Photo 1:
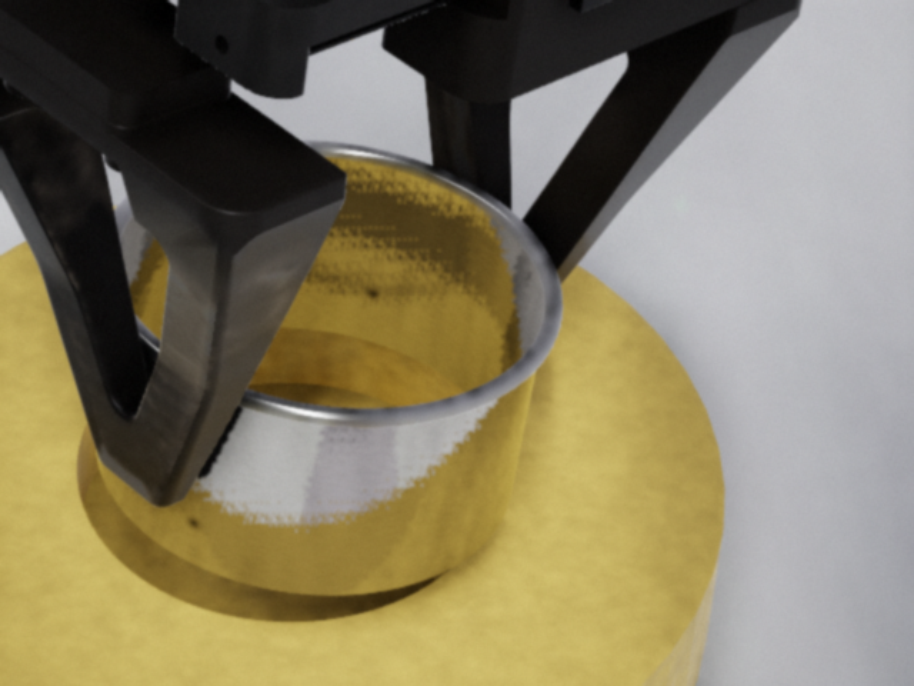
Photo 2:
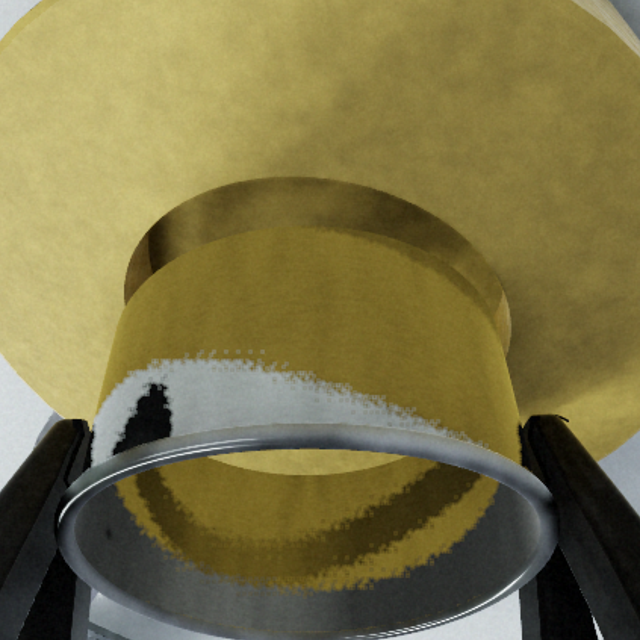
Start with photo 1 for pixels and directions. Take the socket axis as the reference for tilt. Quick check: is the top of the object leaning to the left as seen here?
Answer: No.
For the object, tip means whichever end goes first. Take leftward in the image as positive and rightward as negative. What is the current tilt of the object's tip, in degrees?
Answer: 5°
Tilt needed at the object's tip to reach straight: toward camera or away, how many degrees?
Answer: Away, 6°
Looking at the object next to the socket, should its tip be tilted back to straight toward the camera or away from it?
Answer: Its tip should be tilted back away from the camera.
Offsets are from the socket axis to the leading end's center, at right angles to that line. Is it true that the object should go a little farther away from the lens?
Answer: Yes
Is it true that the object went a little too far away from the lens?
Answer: No
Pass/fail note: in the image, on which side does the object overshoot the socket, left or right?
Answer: Right
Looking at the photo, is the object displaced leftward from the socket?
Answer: No
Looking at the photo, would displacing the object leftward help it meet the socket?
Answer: Yes
